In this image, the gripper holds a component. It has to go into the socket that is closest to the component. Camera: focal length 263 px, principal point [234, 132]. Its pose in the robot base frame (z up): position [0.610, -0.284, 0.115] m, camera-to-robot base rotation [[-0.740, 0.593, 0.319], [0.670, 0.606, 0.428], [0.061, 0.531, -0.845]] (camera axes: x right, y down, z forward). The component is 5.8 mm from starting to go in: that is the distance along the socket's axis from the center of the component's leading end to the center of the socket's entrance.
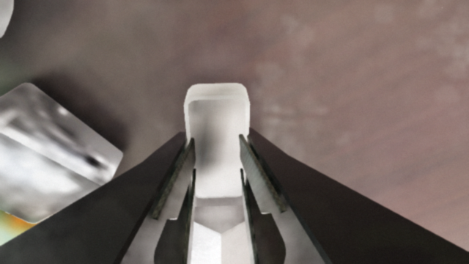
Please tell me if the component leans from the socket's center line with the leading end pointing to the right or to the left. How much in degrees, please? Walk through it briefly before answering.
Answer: Leading end at [219, 188]
30 mm back along its center line: [217, 122]
If it were straight, that would be at [219, 124]
The difference has a component of 2.1 px to the left
At about 2.86 px/mm, that's 2.1 / 2.86 = 0.7 mm
Its rear end leans asin(0.7 / 30) = 1° that way, so its leading end points to the right
Final answer: right, 1°
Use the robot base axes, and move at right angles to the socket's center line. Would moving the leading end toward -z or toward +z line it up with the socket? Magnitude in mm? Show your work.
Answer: Move to the right ≈ 0.1 mm, along [-0.72, 0.69, 0.01]
Move further from the camera ≈ 3.6 mm, along [-0.01, 0.01, -1.00]
z: 0.1 × 0.01 + 3.6 × -1.0 = -3.6 mm
Final answer: -z, 3.6 mm
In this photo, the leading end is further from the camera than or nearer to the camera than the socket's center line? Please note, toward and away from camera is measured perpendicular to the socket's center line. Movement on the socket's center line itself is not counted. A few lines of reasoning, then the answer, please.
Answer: Leading end at [219, 188], socket at [220, 192]
Gap along the axis ≈ 5.8 mm
Pushed straight in, it lands at [219, 198]
Its miss has a component of 6.2 px nearer to the camera
Scale that way ≈ 1.73 px/mm
Offset = 6.2 / 1.73 = 3.6 mm
Final answer: nearer
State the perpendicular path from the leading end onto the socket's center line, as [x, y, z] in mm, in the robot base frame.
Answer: [-0.1, 0.1, -3.6]
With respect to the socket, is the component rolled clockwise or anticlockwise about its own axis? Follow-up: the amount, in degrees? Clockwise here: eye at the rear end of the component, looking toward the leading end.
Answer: clockwise, 1°
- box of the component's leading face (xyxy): [195, 177, 244, 200]
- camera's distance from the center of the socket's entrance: 11.7 cm
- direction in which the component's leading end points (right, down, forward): [0.00, 0.88, 0.48]
